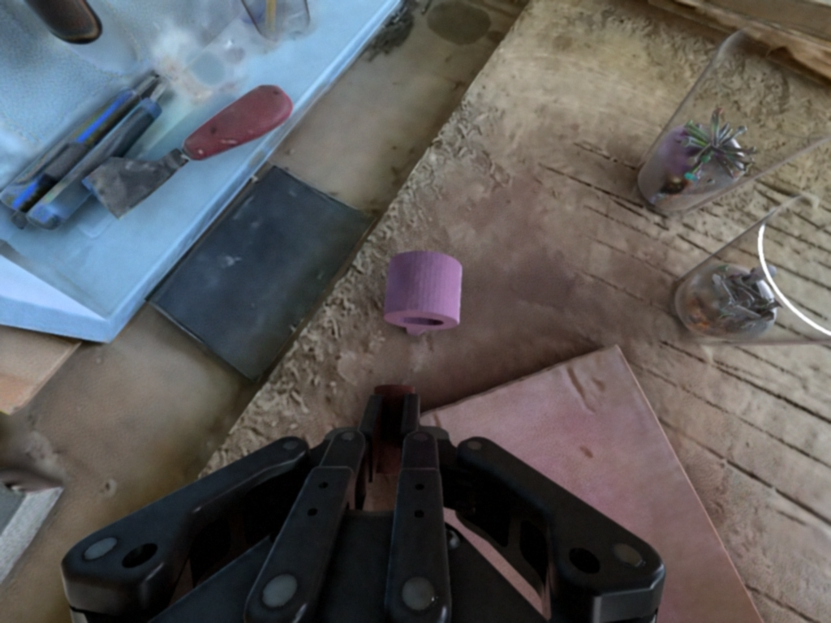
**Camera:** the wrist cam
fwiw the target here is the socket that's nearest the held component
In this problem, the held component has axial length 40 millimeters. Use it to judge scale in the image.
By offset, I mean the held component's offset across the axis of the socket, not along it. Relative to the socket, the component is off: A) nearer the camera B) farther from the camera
B
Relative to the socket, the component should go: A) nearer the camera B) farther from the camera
A
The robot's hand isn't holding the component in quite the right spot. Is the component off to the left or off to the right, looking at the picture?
It's off to the left.
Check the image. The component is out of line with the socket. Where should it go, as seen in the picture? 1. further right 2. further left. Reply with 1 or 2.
1
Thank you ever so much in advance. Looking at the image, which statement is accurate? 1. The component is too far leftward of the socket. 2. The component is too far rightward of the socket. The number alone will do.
1
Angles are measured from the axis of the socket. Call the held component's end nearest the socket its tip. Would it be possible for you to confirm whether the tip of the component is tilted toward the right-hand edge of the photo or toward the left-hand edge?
It is tilted toward the left-hand edge.
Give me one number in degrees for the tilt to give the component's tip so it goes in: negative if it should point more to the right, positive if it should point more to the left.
-5°
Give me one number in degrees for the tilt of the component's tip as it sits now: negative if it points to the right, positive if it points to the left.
+5°
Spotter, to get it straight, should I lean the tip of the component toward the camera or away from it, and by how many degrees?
Toward the camera, 3°
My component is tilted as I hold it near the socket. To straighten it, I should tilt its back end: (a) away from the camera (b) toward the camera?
a
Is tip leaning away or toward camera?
away
